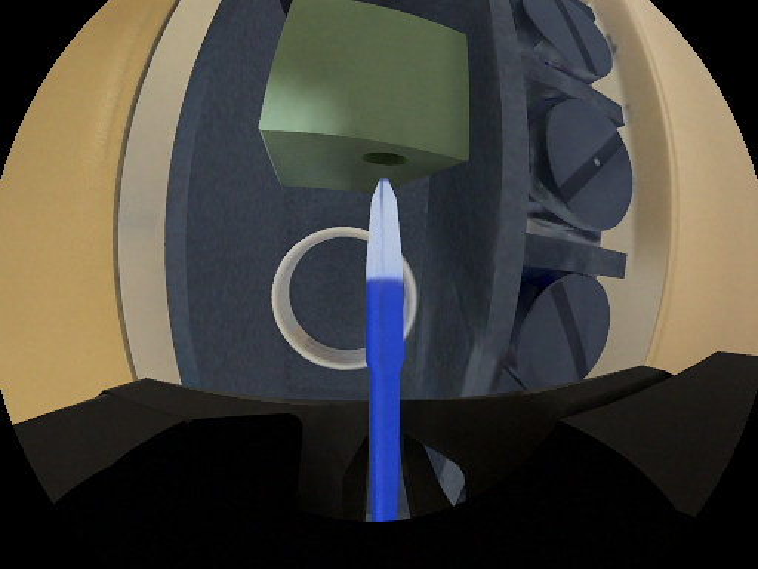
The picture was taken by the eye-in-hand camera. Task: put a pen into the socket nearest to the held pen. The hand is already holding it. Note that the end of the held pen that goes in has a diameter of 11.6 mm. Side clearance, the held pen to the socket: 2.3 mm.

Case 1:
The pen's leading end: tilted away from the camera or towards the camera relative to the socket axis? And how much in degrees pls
17 degrees away
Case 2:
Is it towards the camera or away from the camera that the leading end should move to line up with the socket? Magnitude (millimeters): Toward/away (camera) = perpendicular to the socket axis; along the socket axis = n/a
2.5 mm towards
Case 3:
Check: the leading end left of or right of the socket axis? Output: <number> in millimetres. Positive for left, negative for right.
-0.2
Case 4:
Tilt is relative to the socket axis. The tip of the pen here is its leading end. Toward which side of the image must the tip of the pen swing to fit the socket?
Right
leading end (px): [383, 179]
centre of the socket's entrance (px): [384, 159]
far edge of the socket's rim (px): [384, 165]
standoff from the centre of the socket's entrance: 6.7 mm
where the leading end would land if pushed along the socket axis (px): [385, 161]
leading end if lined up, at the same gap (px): [383, 178]
